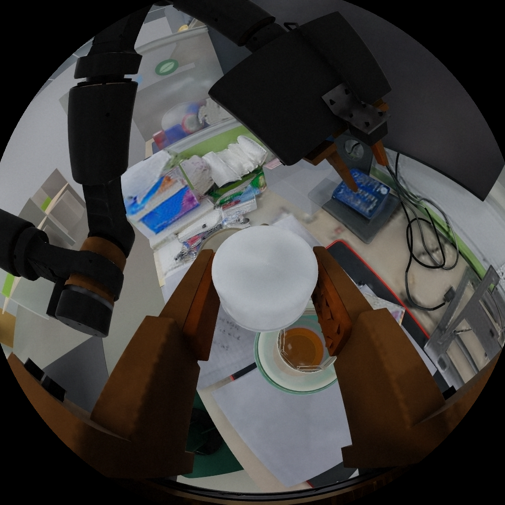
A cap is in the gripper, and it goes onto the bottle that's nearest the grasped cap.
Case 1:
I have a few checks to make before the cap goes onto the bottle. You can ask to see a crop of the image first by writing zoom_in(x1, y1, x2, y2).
zoom_in(130, 180, 360, 410)
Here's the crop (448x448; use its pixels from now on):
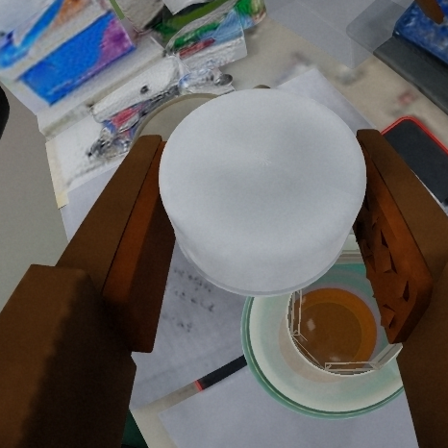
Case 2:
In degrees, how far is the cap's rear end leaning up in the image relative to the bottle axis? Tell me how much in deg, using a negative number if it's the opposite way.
4.5
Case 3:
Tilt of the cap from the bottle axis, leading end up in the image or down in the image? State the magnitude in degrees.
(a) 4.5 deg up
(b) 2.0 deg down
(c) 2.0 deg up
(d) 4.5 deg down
d
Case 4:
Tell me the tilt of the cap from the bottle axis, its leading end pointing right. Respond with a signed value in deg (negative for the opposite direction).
-8.8
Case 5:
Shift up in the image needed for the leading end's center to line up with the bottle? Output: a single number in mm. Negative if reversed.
-17
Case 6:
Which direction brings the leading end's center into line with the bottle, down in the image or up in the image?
down
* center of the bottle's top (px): [354, 309]
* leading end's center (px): [262, 211]
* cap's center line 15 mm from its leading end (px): [262, 163]
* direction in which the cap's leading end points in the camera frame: [0.05, 0.61, 0.79]
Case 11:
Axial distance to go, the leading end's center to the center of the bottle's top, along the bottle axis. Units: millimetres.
Hard to tell when looking along the axis: about 6 to 17 mm. A side view would settle it.
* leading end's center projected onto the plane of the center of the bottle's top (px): [270, 232]
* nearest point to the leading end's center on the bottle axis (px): [361, 301]
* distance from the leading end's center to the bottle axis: 23 mm
